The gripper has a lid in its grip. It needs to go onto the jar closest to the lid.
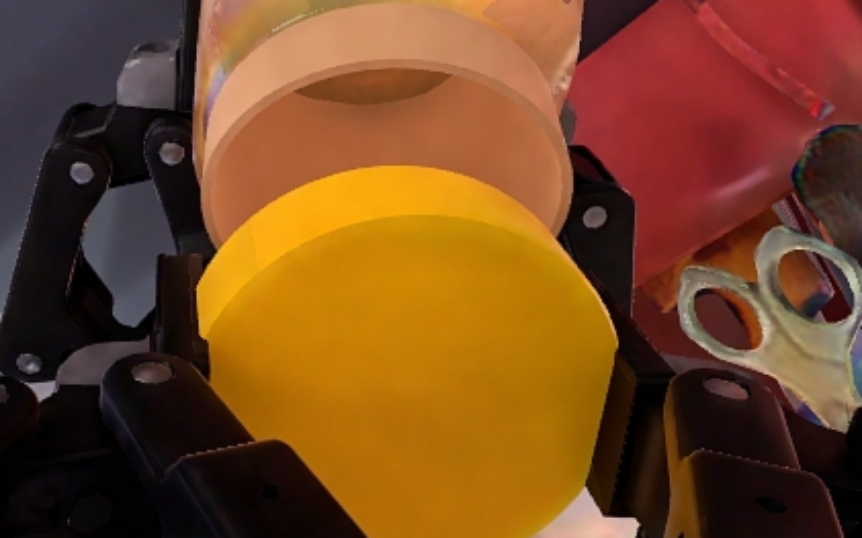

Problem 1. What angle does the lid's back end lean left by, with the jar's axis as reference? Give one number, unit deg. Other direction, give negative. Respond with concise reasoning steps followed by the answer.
Leading end at (382, 352)
10 mm back along its center line: (395, 390)
If it were straight, that would be at (386, 409)
The difference has a component of 10.1 px right
At about 7.31 px/mm, that's 10.1 / 7.31 = 1.4 mm
Its back end leans asin(1.4 / 10) = 8° that way, so its leading end points left
=> -8

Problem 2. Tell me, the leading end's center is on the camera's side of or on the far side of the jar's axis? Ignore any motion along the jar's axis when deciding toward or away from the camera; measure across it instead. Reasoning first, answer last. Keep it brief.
Leading end at (382, 352), jar at (382, 206)
Gap along the axis ≈ 15.4 mm
Pushed straight on, it lands at (376, 274)
Its miss has a component of 66.8 px away from the camera
Scale that way ≈ 4.54 px/mm
Offset = 66.8 / 4.54 = 14.7 mm
=> Far side

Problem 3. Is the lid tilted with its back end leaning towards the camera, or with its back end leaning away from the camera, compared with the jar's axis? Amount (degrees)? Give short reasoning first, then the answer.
If it were straight, the lid would be seen about 52° from end-on
It's seen about 33° from end-on
Its back end leans 52 - 33 = 19° towards the camera, so its leading end points away from the camera
=> Towards, 19 degrees

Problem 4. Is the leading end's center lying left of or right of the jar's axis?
Left

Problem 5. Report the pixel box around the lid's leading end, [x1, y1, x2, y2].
[182, 165, 583, 513]

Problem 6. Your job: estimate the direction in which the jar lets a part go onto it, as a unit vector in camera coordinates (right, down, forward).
[0.07, -0.69, 0.72]

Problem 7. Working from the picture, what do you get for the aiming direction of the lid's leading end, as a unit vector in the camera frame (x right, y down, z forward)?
[-0.01, -0.39, 0.92]
